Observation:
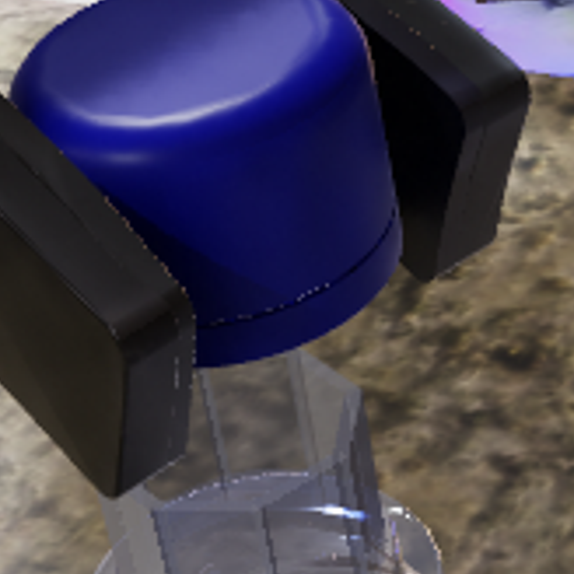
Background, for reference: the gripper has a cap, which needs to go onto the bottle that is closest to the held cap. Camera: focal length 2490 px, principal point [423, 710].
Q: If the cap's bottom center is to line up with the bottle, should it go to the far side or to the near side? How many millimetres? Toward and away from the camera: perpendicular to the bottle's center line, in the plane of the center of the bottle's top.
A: 6 mm to the near side

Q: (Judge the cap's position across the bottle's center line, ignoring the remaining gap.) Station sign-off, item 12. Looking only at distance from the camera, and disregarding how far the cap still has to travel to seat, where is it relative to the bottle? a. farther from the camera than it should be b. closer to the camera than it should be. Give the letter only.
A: a

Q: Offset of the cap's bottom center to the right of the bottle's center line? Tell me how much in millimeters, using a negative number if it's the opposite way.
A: 3

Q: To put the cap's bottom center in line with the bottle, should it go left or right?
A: left

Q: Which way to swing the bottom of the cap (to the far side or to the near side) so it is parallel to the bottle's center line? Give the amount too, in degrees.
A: 1° to the far side

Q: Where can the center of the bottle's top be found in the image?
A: [225, 426]

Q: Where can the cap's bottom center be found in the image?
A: [230, 265]

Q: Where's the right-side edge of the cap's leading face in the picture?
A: [401, 227]

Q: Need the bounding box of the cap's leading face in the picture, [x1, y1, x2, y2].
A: [59, 170, 402, 371]

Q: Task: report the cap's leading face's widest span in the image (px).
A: 349

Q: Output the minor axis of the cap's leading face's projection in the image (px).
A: 190

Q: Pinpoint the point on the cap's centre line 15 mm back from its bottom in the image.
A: [193, 107]

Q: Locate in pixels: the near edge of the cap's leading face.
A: [252, 363]

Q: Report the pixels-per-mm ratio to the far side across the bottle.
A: 7.1

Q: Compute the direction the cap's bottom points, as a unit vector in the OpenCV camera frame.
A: [0.15, 0.71, 0.68]

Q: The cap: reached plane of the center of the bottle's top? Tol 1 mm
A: no

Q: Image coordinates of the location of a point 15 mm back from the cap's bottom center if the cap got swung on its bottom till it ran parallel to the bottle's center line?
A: [198, 108]

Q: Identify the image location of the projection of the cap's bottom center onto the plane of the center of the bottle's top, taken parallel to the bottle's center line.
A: [253, 375]
